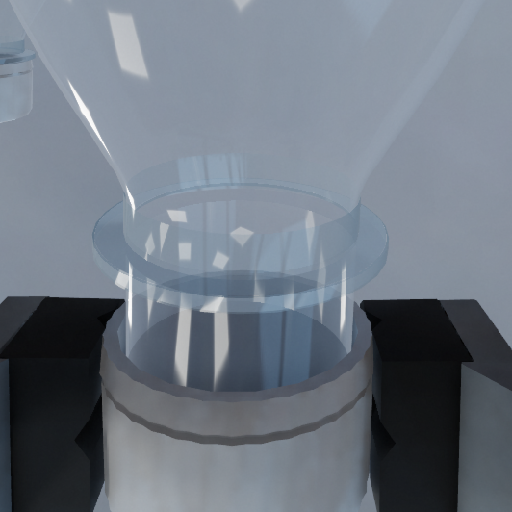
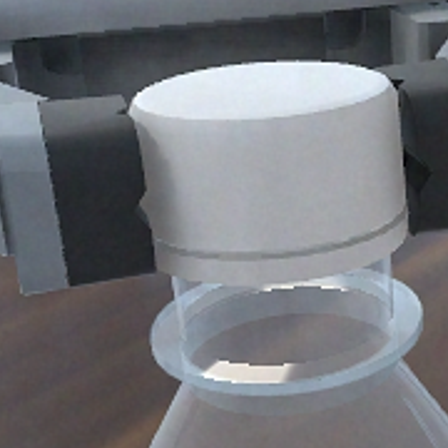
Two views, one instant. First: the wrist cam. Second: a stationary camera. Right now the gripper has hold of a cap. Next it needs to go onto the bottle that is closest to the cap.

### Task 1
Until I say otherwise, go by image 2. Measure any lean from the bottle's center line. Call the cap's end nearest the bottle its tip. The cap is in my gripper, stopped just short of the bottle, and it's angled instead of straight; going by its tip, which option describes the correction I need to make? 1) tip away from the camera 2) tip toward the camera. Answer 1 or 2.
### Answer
1
